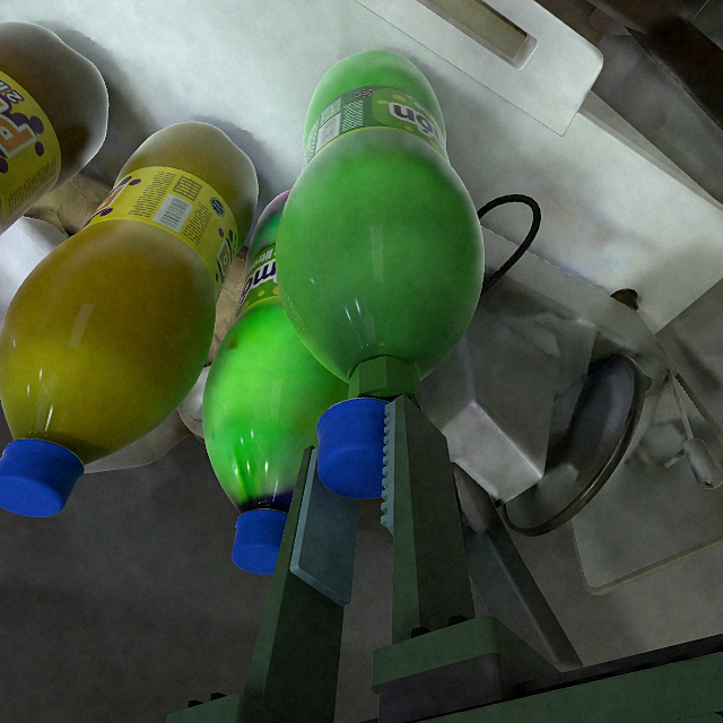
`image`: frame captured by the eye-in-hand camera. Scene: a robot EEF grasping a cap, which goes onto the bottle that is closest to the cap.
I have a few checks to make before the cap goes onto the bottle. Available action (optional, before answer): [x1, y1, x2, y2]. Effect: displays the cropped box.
[270, 360, 490, 580]
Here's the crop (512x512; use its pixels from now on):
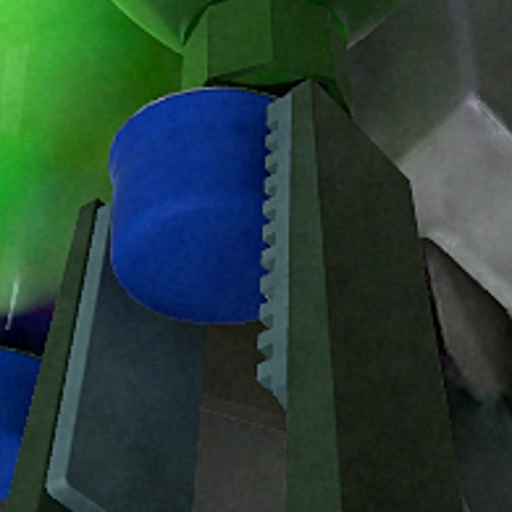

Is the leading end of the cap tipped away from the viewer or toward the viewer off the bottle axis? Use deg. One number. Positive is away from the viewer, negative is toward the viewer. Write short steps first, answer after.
If it were straight, the cap would be seen about 50° from end-on
It's seen about 50° from end-on
Its rear end leans 50 - 50 = 0°
=> 0

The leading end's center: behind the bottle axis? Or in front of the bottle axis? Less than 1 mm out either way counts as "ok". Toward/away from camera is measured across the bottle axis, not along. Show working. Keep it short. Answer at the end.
Leading end at (218, 161), bottle at (267, 122)
Gap along the axis ≈ 4.6 mm
Pushed straight on, it lands at (217, 137)
Its miss has a component of 13.7 px away from the viewer
Scale that way ≈ 4.56 px/mm
Offset = 13.7 / 4.56 = 3.0 mm
=> behind

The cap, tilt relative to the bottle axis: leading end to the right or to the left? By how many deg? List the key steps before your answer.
Leading end at (218, 161)
10 mm back along its center line: (219, 217)
If it were straight, that would be at (218, 217)
The difference has a component of 1.3 px to the right
At about 7.21 px/mm, that's 1.3 / 7.21 = 0.2 mm
Its rear end leans asin(0.2 / 10) = 1° that way, so its leading end points to the left
=> left, 1°
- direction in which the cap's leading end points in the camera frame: [-0.02, -0.68, 0.73]
